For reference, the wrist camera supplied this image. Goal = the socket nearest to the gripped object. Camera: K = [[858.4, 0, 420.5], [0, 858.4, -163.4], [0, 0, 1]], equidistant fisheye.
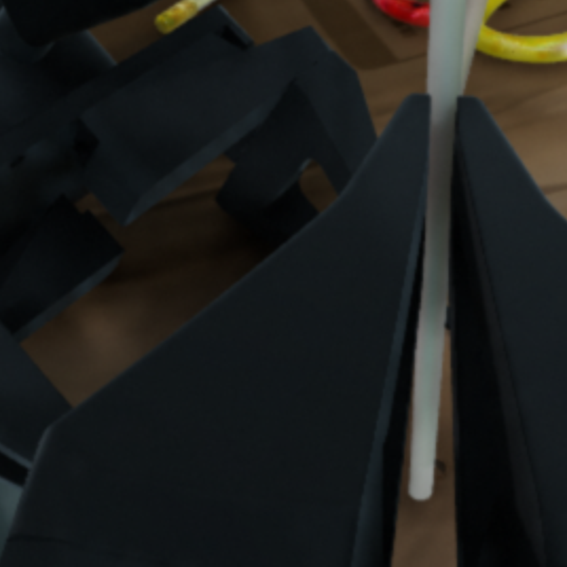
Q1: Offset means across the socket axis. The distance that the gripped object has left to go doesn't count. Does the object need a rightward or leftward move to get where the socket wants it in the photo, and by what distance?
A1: Rightward, 1 mm
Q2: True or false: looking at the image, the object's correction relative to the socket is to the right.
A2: True
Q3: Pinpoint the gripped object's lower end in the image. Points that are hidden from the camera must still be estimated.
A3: (420, 492)
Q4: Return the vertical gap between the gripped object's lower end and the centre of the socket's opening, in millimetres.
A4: 3
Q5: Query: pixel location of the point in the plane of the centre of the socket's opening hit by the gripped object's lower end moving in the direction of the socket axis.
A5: (418, 497)
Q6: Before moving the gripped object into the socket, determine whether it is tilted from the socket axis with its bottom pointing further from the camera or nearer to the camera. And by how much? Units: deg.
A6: 4° nearer
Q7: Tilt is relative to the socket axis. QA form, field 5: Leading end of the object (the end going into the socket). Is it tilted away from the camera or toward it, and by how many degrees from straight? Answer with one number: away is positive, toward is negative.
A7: -4°
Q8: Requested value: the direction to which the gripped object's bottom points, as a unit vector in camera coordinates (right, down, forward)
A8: [-0.03, 0.96, 0.28]
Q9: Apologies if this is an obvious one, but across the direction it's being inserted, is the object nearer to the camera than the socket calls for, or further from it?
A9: nearer
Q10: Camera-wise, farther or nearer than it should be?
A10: Nearer
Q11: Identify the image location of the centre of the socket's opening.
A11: (435, 467)
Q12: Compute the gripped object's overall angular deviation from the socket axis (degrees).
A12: 9
